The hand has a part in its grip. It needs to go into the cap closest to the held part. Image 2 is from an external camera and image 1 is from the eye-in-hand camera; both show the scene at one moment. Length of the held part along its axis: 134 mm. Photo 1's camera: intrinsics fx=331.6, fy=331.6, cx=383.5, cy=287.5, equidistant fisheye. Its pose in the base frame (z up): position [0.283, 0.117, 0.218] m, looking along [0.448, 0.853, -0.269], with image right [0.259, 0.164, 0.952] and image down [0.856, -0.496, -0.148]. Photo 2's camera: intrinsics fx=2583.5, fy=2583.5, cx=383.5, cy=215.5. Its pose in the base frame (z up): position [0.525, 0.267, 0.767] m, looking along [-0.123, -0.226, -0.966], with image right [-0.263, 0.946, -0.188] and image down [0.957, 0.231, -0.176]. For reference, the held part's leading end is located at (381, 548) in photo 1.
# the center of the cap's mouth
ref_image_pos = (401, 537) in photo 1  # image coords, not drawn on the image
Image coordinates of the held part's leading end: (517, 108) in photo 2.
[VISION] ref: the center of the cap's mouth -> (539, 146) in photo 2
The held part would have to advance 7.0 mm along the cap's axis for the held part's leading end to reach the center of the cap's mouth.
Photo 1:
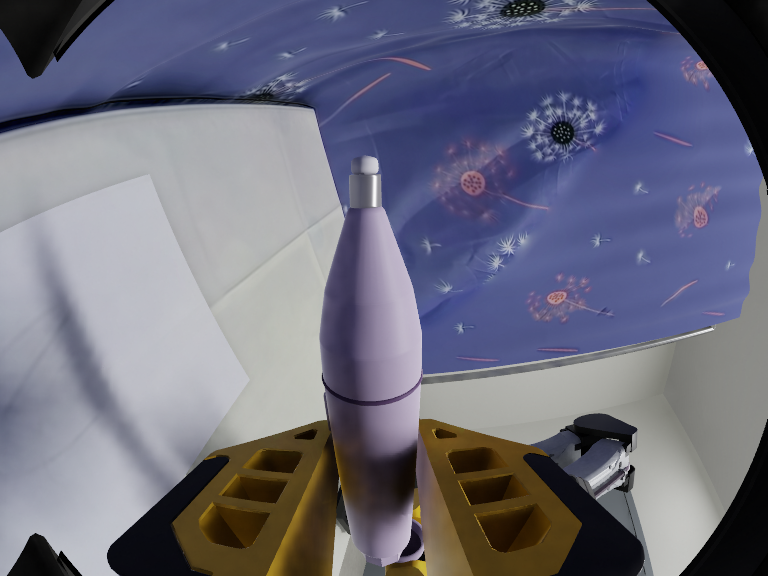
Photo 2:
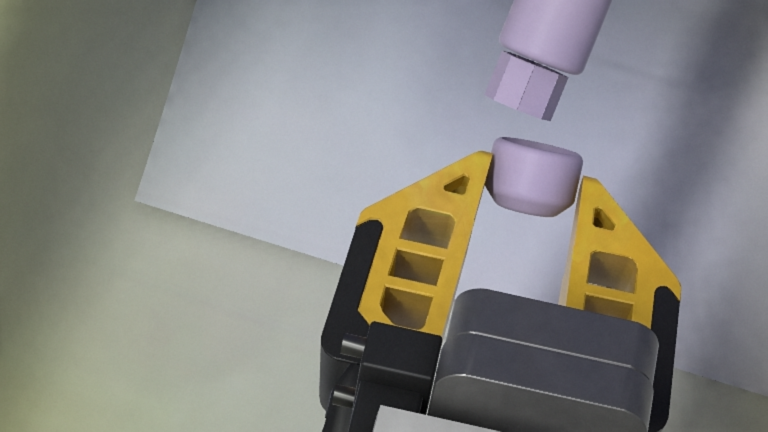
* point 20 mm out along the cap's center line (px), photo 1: (403, 523)
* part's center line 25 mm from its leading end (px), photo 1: (380, 520)
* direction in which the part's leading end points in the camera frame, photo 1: [0.02, 0.94, 0.35]
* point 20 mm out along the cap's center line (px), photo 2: (558, 62)
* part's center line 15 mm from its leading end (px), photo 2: (541, 49)
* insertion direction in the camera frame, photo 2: [-0.21, 0.97, 0.12]
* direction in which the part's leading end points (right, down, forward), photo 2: [-0.37, 0.92, 0.12]
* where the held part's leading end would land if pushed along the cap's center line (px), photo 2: (511, 137)
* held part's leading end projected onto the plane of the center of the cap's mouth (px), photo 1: (382, 552)
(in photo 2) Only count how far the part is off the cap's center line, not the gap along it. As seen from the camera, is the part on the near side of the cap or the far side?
far
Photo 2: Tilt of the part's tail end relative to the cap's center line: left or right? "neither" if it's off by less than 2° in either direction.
right
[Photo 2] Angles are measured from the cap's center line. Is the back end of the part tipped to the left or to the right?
right
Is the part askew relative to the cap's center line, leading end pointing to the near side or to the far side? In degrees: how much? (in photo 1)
9.7° to the near side
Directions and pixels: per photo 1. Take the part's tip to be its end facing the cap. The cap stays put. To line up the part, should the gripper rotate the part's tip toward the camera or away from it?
Rotate the tip 9.7° away from the camera.
